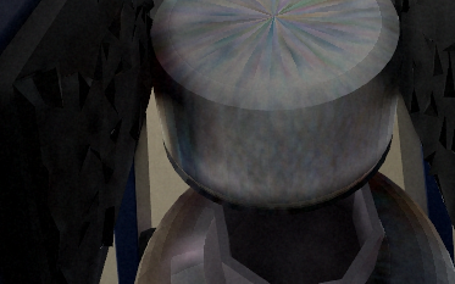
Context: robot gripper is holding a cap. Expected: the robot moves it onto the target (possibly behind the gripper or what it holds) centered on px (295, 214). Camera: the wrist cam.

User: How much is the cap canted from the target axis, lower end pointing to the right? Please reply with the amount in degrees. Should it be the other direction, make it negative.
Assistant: 0.8
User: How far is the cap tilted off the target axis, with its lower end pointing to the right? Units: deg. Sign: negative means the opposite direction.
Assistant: 0.8
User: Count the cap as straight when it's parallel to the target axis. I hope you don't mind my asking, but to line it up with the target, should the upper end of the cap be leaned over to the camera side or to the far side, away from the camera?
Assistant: Camera side
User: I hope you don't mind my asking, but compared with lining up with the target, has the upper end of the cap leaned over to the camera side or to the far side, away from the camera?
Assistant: Far side
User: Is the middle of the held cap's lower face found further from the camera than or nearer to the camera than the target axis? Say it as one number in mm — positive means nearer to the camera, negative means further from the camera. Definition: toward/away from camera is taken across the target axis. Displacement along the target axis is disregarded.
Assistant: -5.9
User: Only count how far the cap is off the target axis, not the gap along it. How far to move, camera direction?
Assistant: 5.9 mm toward the camera.
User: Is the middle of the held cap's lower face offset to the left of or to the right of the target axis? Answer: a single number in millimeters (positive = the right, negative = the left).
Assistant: -2.7
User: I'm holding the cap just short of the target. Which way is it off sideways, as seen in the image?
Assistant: Left.
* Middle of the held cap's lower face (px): x=276, y=119
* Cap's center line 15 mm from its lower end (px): x=273, y=37
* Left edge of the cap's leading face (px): x=163, y=120
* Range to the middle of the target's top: 11.2 cm
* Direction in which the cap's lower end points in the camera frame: [0.05, 0.76, 0.64]
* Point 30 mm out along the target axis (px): x=297, y=109
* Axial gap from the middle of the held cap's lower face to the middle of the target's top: 18.1 mm
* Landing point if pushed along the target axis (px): x=278, y=180
